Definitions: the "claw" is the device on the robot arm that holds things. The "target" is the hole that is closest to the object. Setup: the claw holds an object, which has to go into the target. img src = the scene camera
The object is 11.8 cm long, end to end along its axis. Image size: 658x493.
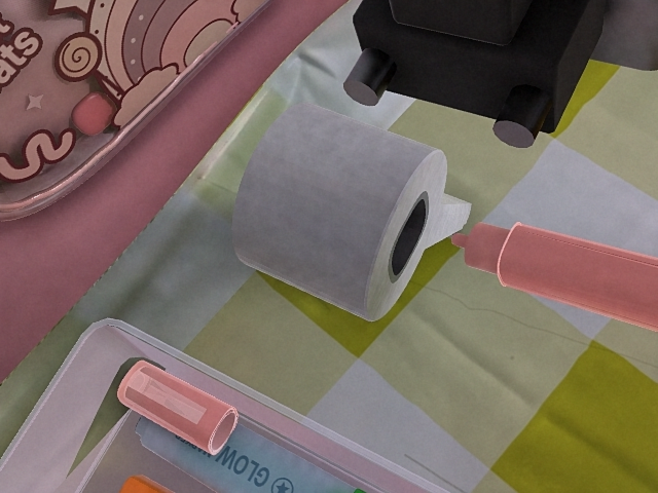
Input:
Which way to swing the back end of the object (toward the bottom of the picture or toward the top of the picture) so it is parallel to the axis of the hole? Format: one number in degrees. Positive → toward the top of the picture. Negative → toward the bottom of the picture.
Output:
-6
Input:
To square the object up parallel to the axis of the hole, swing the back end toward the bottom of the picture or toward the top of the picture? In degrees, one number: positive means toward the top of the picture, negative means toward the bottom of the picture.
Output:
-6
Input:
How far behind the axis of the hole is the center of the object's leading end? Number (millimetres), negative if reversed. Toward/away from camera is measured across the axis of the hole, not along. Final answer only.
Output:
-3
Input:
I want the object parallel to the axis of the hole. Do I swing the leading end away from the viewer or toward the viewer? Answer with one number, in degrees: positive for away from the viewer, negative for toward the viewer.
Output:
-14
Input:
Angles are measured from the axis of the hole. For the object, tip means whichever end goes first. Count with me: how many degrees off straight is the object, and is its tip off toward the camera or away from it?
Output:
14 degrees, away from the camera.
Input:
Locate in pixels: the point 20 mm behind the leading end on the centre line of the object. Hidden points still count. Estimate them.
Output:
[527, 258]
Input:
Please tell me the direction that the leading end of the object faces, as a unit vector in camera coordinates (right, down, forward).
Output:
[-0.80, -0.25, 0.55]
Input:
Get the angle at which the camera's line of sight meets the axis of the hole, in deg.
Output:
77
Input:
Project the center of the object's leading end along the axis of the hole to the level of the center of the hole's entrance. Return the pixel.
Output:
[413, 222]
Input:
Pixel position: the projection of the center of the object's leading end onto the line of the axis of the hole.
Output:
[447, 253]
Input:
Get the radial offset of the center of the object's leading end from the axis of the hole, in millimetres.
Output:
5
